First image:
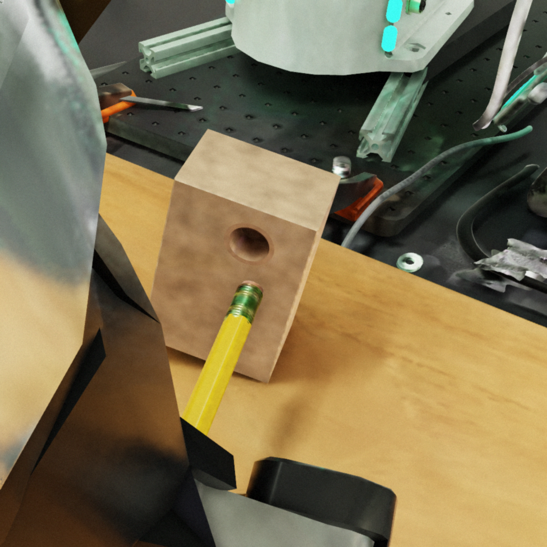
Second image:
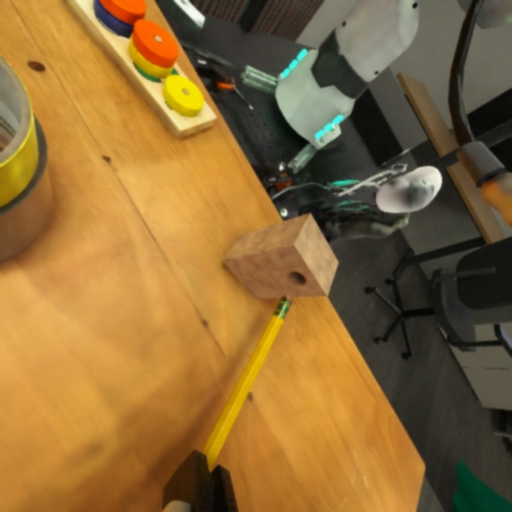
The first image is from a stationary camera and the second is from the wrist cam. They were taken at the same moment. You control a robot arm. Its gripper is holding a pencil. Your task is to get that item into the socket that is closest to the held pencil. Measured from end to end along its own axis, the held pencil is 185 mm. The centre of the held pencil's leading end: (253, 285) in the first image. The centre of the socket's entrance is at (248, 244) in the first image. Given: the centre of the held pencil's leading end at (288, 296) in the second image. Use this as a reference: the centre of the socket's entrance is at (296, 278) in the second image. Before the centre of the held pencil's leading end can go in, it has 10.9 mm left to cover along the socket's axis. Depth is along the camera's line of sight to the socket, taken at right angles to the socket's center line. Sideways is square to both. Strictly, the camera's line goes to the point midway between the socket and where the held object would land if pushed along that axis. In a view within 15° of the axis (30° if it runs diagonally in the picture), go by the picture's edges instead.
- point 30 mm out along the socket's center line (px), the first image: (221, 298)
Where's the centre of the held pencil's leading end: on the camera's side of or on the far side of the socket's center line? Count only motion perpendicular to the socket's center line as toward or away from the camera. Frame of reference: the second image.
far side
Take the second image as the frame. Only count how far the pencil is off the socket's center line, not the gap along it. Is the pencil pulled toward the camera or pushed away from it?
pushed
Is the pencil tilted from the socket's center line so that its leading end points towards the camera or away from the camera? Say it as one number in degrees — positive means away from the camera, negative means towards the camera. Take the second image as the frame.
-4
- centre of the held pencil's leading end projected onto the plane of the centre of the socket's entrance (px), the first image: (262, 266)
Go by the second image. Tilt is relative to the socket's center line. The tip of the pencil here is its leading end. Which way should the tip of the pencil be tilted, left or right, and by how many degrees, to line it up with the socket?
Left, 2 degrees
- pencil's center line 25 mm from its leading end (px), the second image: (273, 326)
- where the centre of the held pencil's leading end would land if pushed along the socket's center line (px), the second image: (293, 285)
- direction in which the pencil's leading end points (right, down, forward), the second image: [0.47, -0.70, 0.54]
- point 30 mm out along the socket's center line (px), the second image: (281, 312)
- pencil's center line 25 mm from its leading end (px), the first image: (231, 338)
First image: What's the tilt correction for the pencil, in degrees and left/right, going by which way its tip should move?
2° right
